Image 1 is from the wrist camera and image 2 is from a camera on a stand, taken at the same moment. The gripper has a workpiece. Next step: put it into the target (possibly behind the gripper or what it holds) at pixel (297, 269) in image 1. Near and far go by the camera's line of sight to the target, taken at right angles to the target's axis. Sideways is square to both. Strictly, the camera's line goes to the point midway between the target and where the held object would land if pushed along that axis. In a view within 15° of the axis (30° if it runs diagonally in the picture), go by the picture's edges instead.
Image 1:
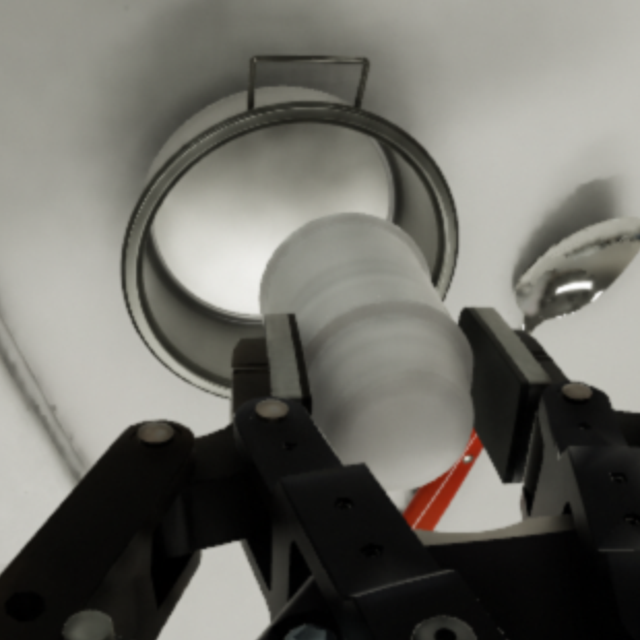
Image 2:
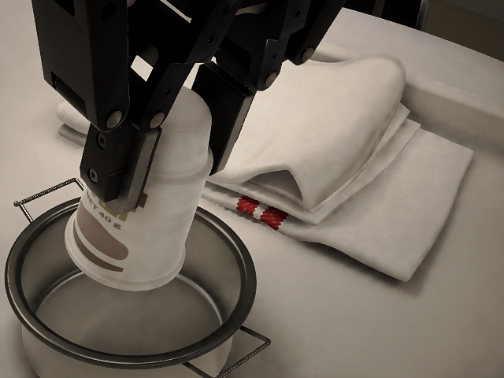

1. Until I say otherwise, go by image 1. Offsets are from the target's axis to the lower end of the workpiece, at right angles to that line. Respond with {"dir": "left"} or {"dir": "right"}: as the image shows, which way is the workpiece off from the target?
{"dir": "right"}

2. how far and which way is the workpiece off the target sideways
9.2 mm right

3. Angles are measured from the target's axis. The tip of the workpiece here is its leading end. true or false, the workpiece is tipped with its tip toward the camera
false
